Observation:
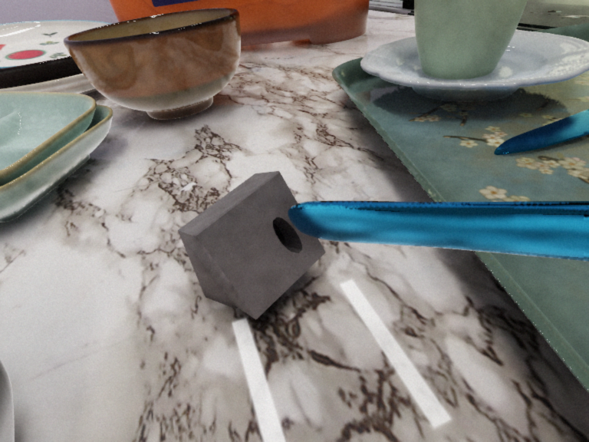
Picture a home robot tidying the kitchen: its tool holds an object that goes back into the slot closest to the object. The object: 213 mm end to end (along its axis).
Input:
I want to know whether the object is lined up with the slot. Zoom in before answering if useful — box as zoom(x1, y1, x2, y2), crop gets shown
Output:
zoom(170, 100, 390, 320)
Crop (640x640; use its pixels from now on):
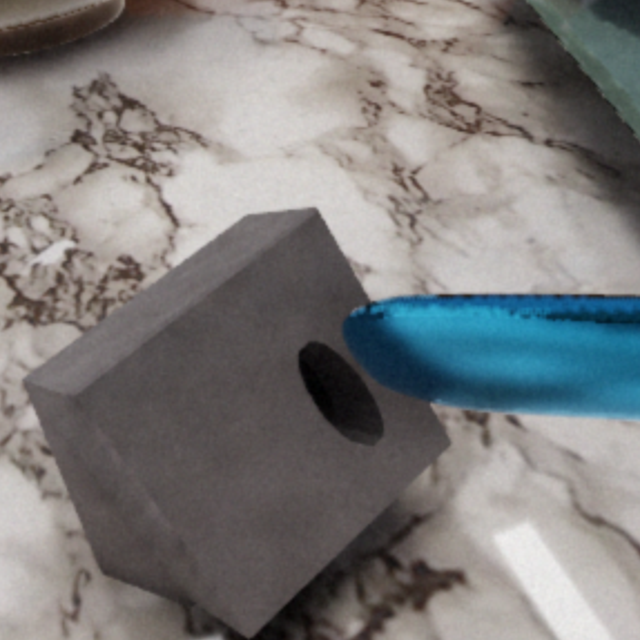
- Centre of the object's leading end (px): (356, 350)
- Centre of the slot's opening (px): (341, 395)
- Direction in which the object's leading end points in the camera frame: [-0.55, -0.06, 0.83]
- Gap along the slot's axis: 15 mm
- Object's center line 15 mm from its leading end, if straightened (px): (458, 362)
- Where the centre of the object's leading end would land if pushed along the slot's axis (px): (278, 341)

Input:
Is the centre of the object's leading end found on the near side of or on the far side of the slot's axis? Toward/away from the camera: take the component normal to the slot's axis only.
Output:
Near side

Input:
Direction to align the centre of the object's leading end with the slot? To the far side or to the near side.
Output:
Far side

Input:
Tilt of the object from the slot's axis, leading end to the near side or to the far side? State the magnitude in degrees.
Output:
0.5 degrees to the near side

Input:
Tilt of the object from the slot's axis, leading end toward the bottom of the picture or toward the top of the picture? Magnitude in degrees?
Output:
0.4 degrees down

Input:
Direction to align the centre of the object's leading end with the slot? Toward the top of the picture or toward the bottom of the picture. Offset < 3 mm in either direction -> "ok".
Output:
Down

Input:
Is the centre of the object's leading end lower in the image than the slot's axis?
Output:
No
